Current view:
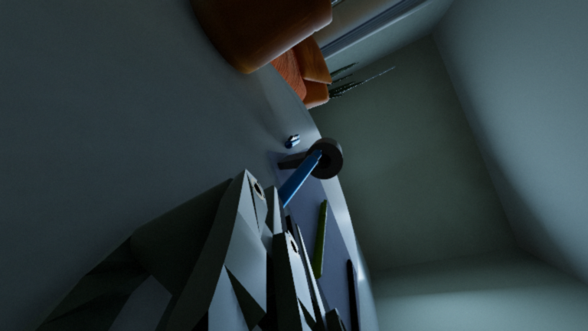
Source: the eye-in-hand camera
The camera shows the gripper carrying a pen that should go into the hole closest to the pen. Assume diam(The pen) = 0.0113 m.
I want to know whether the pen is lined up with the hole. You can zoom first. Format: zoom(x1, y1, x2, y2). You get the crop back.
zoom(260, 100, 360, 200)
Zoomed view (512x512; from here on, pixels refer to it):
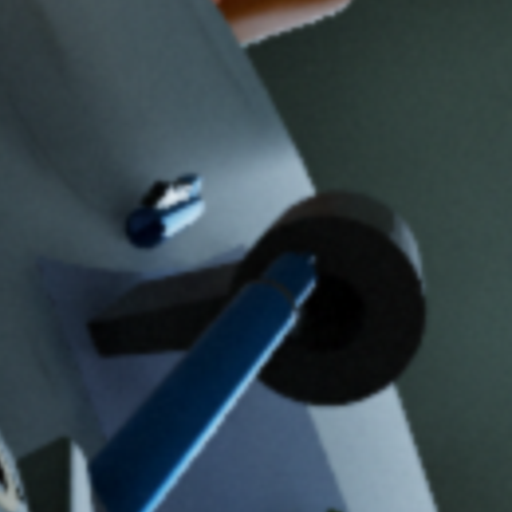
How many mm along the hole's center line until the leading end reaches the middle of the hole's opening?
Hard to tell when looking along the axis: probably 0 to 18 mm. A side view would settle it.
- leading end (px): (309, 254)
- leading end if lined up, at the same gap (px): (322, 317)
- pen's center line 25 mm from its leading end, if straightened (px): (297, 278)
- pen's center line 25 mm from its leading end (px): (263, 311)
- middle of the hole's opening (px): (323, 313)
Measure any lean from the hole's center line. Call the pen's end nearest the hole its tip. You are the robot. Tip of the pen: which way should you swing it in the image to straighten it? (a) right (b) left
b
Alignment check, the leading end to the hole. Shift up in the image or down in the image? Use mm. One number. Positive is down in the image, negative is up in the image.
+12.7
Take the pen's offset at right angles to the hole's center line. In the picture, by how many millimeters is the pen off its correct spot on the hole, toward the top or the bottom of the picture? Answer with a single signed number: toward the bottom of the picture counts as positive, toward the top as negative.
-12.7 mm
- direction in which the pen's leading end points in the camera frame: [0.44, -0.47, 0.76]
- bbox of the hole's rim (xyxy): [283, 274, 365, 352]
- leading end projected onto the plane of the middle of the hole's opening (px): (310, 252)
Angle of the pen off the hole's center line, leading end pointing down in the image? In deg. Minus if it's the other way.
-15
